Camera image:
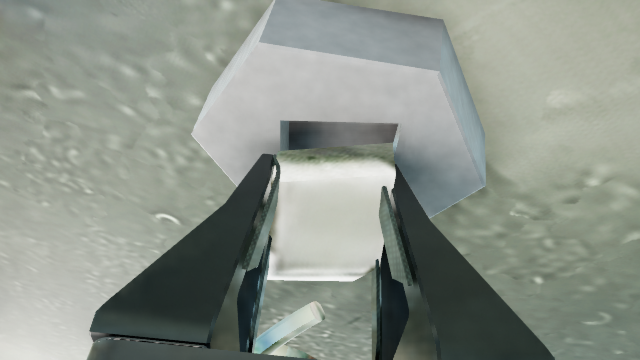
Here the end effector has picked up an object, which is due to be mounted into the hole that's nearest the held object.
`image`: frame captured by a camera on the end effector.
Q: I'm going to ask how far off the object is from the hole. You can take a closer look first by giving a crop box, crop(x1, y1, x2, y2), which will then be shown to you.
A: crop(210, 110, 420, 320)
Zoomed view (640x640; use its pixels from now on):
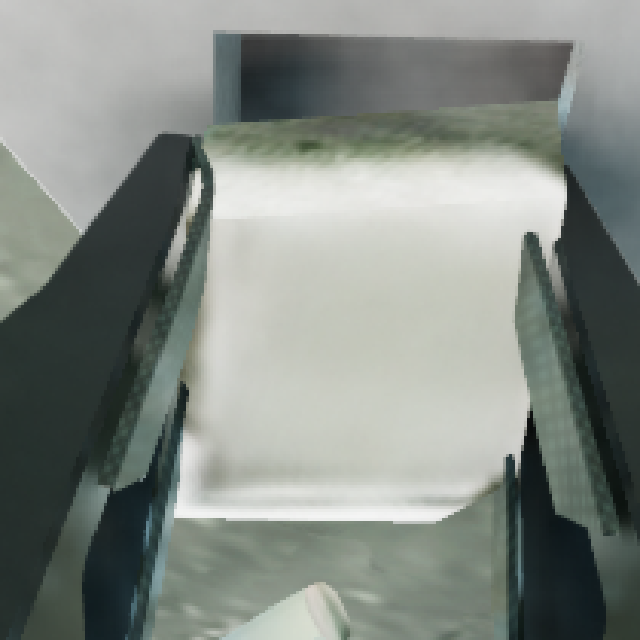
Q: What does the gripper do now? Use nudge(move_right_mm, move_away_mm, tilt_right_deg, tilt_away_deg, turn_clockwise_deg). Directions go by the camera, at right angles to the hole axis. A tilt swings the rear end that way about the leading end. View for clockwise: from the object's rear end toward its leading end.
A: nudge(-0.3, -0.2, -5, 17, 0)
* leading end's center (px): (364, 250)
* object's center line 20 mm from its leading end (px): (354, 381)
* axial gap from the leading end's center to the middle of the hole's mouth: 13 mm
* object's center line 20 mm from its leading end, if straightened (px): (328, 418)
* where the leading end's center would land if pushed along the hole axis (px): (384, 157)
